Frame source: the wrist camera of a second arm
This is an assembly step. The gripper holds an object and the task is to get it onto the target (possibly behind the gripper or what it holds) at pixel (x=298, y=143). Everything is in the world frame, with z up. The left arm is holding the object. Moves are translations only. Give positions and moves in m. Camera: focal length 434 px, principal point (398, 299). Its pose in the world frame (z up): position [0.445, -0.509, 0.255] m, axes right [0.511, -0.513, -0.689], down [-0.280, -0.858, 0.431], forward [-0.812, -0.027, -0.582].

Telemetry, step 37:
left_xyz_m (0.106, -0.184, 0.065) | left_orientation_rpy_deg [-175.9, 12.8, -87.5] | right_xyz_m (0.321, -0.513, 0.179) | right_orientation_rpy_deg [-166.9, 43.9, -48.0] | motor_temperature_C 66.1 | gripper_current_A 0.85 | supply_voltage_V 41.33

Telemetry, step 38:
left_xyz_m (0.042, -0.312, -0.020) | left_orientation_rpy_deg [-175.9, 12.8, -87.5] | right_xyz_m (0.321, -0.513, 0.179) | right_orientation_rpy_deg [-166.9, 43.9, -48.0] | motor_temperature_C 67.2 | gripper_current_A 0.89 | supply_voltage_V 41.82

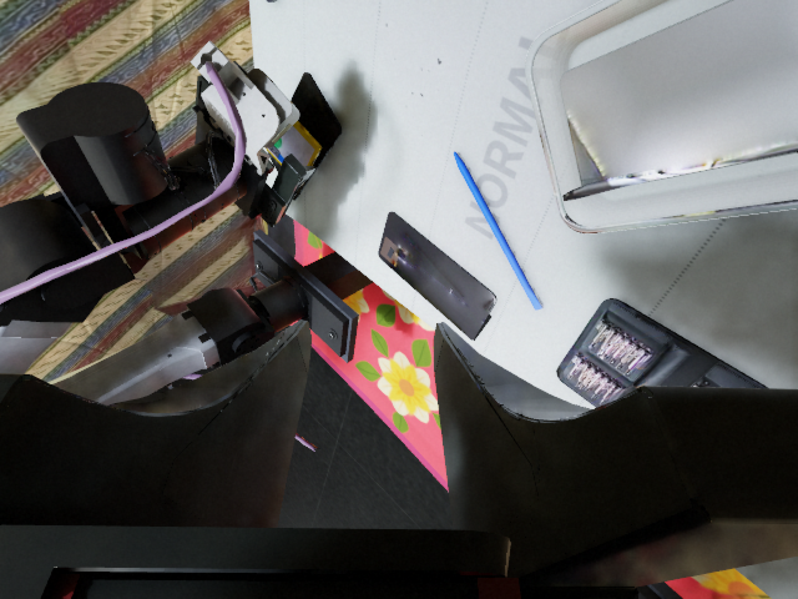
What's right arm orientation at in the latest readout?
[-166.9, 43.9, -48.0]
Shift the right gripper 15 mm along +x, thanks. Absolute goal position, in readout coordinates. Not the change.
(0.336, -0.513, 0.179)
